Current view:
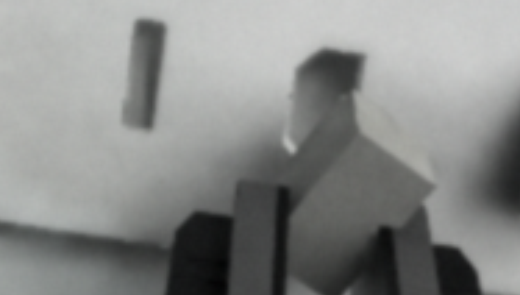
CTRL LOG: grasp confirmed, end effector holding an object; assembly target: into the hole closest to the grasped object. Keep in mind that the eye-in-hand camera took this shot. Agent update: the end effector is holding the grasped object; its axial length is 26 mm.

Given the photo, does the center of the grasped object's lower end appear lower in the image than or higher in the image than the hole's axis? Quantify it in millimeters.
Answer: 3.4 mm lower
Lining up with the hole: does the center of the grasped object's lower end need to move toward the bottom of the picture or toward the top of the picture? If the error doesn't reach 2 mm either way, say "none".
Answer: up
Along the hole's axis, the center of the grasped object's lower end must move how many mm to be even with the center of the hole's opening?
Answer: Can't tell exactly when looking along the axis: roughly 0 to 15 mm. A side view would settle it.
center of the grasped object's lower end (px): (336, 144)
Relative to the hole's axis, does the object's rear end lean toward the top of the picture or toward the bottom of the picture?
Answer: down
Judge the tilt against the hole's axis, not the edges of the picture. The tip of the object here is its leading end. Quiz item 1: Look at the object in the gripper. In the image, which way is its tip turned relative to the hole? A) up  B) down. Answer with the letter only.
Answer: A
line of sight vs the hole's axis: 8.1°
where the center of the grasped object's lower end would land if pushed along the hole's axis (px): (334, 133)
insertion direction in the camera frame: [-0.07, -0.21, 0.98]
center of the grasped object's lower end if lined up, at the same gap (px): (324, 121)
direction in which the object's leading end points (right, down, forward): [-0.08, -0.42, 0.90]
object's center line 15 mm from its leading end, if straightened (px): (340, 162)
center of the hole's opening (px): (322, 111)
